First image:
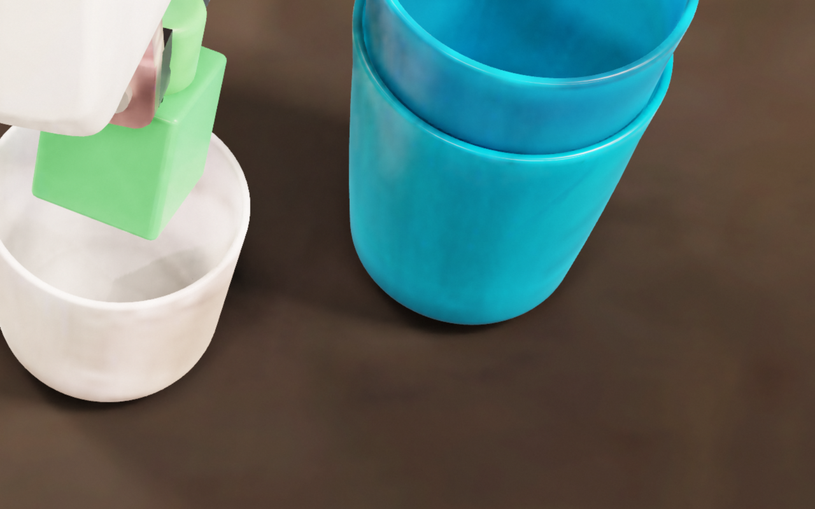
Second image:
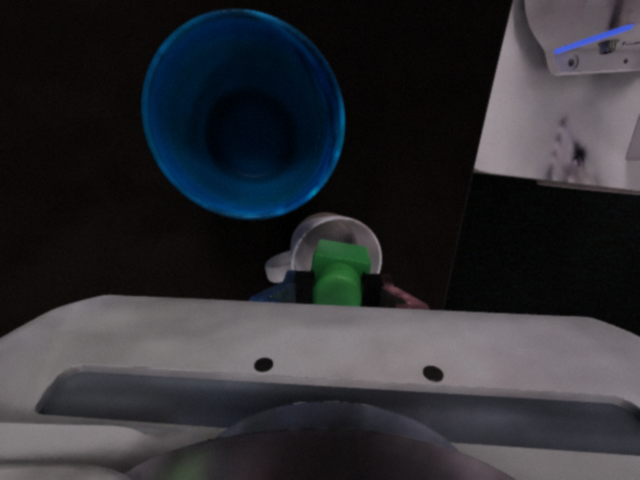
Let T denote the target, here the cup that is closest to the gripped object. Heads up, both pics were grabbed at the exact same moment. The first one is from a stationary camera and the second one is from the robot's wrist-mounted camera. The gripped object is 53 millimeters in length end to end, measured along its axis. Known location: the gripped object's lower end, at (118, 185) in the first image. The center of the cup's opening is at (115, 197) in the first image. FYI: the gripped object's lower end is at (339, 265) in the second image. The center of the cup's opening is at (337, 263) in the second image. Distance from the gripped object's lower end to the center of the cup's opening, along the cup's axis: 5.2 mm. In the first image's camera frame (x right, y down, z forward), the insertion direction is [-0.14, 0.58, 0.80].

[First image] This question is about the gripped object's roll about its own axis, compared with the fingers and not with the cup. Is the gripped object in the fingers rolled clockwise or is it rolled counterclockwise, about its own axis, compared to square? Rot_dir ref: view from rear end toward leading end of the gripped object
Clockwise

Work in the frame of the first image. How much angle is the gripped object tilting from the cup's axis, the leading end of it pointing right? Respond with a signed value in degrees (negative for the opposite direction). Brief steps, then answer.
Leading end at (118, 185)
10 mm back along its center line: (124, 151)
If it were straight, that would be at (120, 158)
The difference has a component of 3.7 px right
At about 4.37 px/mm, that's 3.7 / 4.37 = 0.8 mm
Its rear end leans asin(0.8 / 10) = 5° that way, so its leading end points left
So: -5

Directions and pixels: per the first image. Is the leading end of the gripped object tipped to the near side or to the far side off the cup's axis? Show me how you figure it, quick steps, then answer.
If it were straight, the gripped object would be seen about 37° from end-on
It's seen about 52° from end-on
Its rear end leans 52 - 37 = 15° to the far side, so its leading end points to the near side
So: Near side

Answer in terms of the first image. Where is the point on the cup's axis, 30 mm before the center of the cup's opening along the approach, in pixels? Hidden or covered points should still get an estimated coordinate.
(121, 117)

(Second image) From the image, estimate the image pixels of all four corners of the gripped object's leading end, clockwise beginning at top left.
(319, 238), (367, 246), (358, 291), (312, 283)

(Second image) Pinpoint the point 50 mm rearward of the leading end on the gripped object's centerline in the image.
(336, 296)

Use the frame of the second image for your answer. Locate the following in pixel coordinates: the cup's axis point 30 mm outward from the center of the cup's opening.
(349, 279)

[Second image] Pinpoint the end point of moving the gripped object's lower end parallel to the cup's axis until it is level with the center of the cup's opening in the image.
(337, 262)

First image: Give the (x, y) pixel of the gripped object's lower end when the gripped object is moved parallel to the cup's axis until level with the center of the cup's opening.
(117, 198)

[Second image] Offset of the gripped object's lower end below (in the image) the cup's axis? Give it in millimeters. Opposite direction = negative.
-0.4
